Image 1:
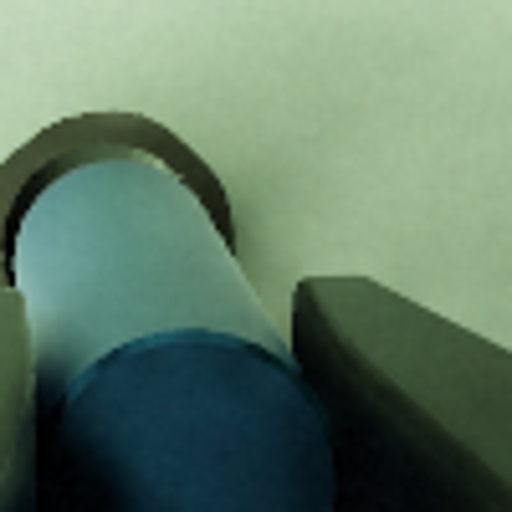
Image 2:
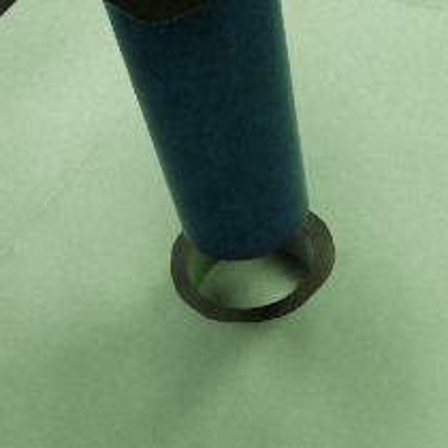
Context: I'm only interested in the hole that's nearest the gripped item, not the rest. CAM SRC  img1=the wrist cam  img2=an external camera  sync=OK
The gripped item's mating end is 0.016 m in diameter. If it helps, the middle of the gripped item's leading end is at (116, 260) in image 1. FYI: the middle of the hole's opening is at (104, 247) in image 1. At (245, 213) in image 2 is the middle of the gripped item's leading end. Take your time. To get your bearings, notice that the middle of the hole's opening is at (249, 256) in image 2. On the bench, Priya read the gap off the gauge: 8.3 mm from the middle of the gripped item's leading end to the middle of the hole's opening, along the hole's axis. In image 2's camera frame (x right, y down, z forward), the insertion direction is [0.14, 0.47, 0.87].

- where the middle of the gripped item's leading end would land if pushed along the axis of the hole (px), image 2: (253, 257)
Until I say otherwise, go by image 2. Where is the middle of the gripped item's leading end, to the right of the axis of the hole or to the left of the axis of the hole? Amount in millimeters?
right, 0.5 mm
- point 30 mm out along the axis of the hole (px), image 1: (138, 332)
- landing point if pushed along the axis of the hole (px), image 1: (108, 241)
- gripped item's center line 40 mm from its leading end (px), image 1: (169, 425)
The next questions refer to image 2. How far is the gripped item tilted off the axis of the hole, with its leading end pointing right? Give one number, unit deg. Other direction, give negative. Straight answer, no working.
+2
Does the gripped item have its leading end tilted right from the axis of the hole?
yes
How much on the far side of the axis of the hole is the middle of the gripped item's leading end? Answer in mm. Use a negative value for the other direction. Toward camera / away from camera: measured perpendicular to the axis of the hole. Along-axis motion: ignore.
-0.4
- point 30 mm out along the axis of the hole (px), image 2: (211, 57)
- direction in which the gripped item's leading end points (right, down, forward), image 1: [-0.05, 0.01, 1.00]
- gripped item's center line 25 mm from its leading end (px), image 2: (201, 29)
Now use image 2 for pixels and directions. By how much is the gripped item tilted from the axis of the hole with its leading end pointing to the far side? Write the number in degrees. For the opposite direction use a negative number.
-1
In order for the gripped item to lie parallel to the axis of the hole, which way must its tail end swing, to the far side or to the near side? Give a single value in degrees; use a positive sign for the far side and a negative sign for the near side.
-1
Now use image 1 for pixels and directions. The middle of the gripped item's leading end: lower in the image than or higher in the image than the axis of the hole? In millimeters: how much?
higher, 0.5 mm
